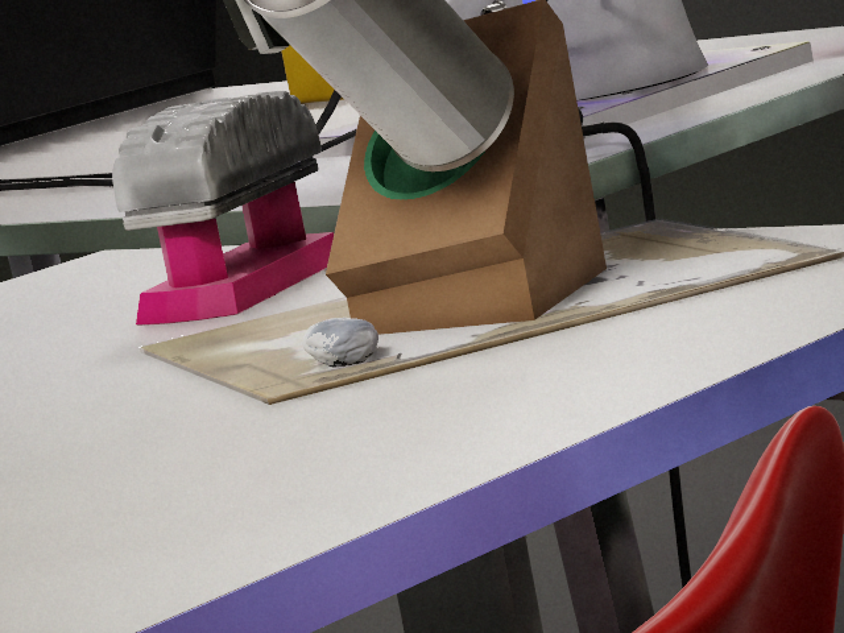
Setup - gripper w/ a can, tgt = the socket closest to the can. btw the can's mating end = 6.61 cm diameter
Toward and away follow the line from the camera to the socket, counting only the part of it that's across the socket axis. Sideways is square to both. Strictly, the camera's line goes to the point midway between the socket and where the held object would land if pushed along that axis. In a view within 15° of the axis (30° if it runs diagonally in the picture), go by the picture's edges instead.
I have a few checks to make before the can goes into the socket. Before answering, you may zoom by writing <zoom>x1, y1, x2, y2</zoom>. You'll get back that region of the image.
<zoom>320, 0, 670, 350</zoom>
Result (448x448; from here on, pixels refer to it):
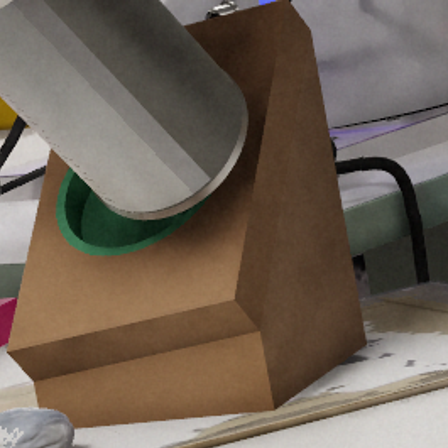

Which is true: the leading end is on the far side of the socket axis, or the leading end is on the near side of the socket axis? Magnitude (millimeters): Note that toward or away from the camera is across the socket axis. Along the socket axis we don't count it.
14.5 mm to the near side

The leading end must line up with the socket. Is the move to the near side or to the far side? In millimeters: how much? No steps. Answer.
14.5 mm to the far side

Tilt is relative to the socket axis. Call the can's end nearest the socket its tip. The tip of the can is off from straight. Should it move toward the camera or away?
toward

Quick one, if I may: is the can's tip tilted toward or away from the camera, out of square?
Away
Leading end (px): (167, 140)
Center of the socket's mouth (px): (142, 175)
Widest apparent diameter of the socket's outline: 180 px
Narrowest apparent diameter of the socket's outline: 112 px
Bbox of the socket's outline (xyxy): [65, 104, 220, 247]
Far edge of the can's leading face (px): (125, 90)
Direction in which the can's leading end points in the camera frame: [0.47, 0.43, 0.77]
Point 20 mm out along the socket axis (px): (115, 142)
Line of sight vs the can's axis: 41.9°
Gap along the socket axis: 16.7 mm
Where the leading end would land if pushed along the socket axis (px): (189, 168)
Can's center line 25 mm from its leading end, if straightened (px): (133, 98)
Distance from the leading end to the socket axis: 21.1 mm
